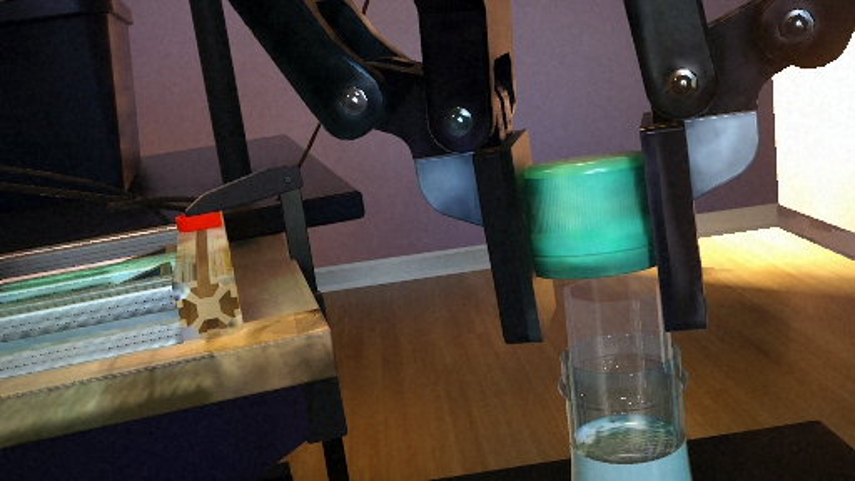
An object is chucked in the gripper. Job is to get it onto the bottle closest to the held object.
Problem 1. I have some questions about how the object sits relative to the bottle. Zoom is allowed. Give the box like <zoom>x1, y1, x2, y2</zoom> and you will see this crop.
<zoom>470, 110, 700, 340</zoom>
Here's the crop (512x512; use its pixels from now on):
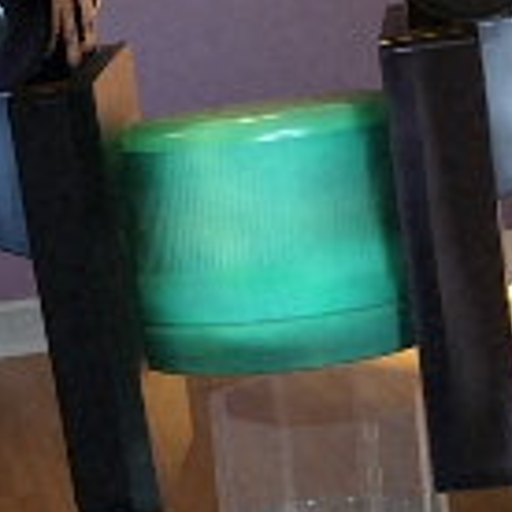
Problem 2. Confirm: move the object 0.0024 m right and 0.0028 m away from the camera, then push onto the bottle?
Not yet. Swing the object's tail end 6° towards the camera, pivoting on its leading end. Then make that move, and guide it straight on.
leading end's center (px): (288, 346)
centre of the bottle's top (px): (321, 396)
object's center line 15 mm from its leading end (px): (268, 173)
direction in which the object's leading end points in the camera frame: [0.14, 0.98, 0.12]
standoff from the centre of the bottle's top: 0.0055 m
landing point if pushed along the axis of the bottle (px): (294, 408)
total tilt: 6°
